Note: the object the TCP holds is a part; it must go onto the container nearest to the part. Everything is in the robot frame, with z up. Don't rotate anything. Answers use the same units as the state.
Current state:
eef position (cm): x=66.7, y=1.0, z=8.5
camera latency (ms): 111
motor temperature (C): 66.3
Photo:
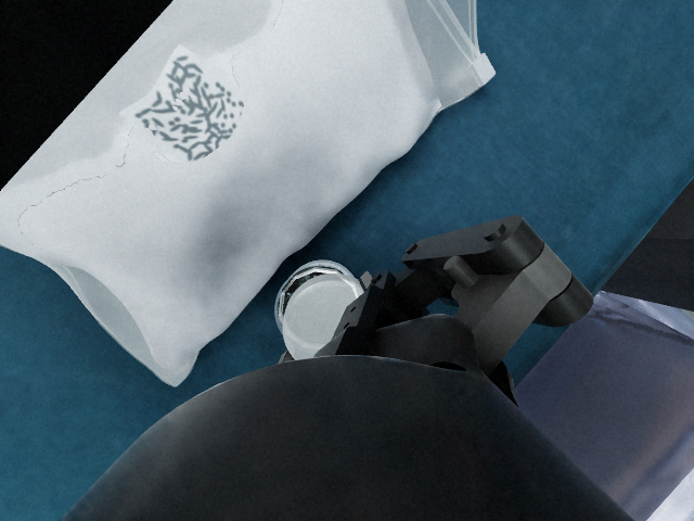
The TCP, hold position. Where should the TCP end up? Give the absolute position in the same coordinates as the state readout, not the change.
x=66.7, y=1.0, z=8.5

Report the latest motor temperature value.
66.3 C
